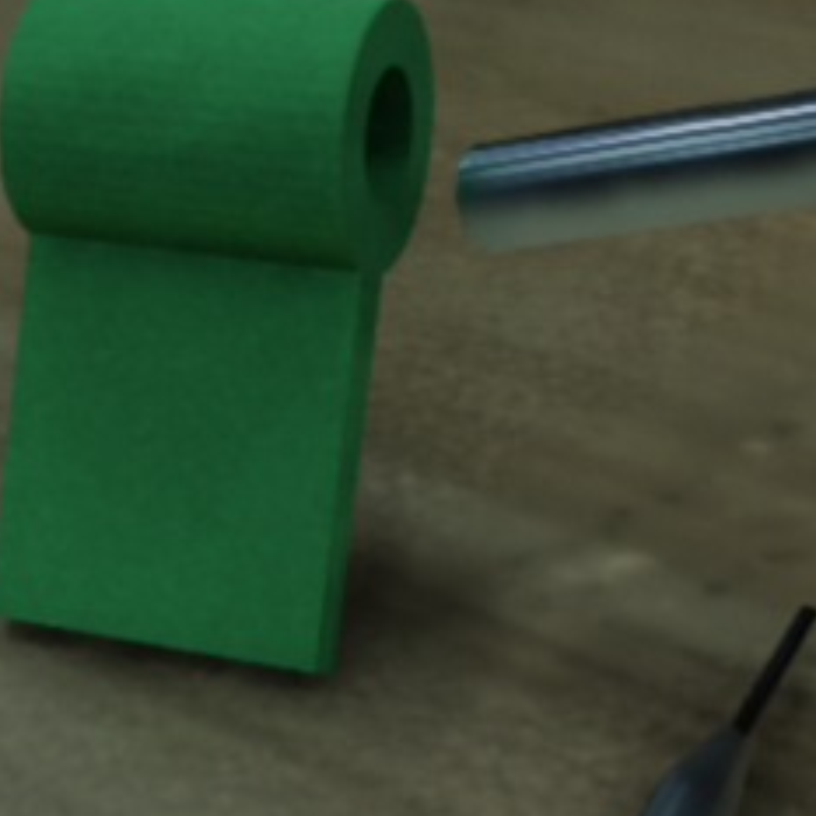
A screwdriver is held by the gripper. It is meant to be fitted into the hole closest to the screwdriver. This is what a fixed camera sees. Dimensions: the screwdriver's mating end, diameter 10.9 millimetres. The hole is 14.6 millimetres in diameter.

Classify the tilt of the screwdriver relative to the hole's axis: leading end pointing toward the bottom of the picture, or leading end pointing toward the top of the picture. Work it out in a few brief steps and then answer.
Leading end at (483,198)
30 mm back along its center line: (754,156)
If it were straight, that would be at (784,230)
The difference has a component of 70.3 px toward the top of the picture
At about 10.64 px/mm, that's 70.3 / 10.64 = 6.6 mm
Its rear end leans asin(6.6 / 30) = 13° that way, so its leading end points toward the bottom of the picture
Answer: down

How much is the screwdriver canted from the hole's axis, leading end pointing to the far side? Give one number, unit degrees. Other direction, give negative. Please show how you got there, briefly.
If it were straight, the screwdriver would be seen about 73° from end-on
It's seen about 58° from end-on
Its rear end leans 73 - 58 = 15° to the near side, so its leading end points to the far side
Answer: +15

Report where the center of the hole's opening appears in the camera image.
(389,136)

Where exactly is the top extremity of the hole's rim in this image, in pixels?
(396,64)

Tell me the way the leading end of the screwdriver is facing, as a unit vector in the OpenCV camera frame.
[-0.79, 0.17, 0.58]

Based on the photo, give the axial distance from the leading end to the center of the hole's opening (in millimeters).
10.4 mm

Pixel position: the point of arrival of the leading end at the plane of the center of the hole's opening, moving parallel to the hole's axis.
(384,187)
